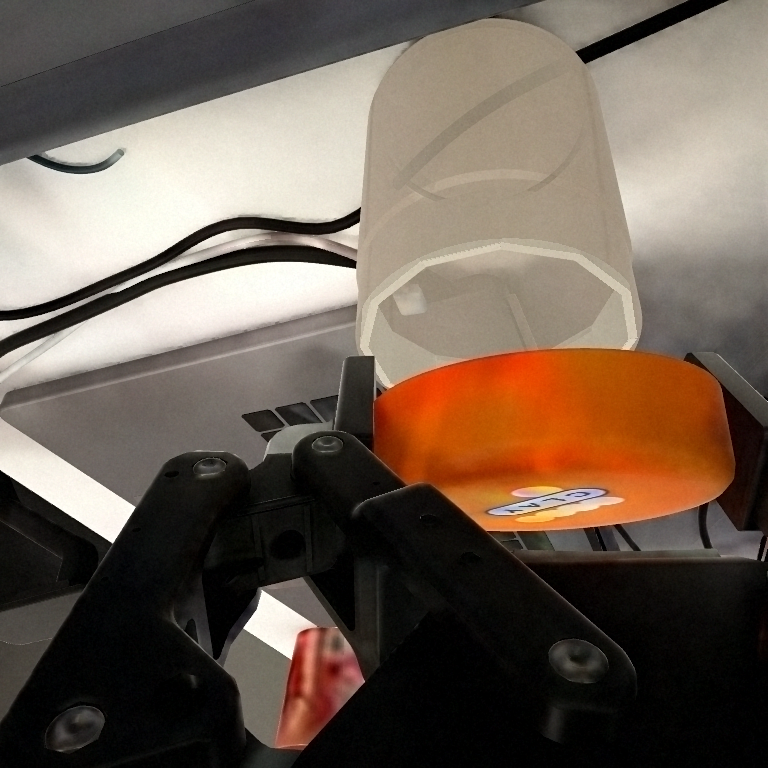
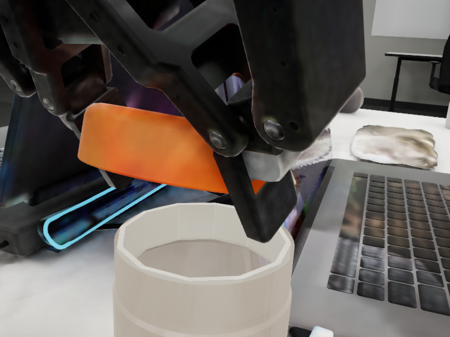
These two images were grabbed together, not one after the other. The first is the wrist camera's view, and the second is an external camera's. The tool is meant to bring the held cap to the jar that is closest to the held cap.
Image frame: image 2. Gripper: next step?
Tilt the held cap's rear end 8.3° left and 12.2° closer to the camera, pivoting on its leading end. Move the held cap 9 mm right. Then push it straight on.
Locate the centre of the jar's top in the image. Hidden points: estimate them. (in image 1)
(495, 342)
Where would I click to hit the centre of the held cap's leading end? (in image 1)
(536, 414)
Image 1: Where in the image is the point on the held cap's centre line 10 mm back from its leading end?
(540, 460)
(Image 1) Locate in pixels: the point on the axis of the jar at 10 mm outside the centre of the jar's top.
(497, 376)
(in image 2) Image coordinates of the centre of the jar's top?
(204, 234)
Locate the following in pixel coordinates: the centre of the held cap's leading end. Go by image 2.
(181, 173)
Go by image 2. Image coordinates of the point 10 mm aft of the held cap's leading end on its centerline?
(186, 145)
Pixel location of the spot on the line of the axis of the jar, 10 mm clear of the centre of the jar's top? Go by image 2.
(205, 210)
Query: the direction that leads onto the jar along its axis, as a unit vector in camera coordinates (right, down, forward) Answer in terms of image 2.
[-0.05, 0.95, 0.30]
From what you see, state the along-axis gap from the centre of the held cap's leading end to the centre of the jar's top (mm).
24
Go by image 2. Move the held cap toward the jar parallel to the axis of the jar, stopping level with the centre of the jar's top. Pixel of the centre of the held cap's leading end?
(180, 233)
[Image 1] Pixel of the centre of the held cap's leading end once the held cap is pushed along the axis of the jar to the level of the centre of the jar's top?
(527, 326)
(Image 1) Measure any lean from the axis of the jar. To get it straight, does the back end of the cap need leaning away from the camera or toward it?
Toward the camera
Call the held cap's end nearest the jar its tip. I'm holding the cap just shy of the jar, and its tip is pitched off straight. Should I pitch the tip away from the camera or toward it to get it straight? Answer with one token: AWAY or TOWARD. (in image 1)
AWAY
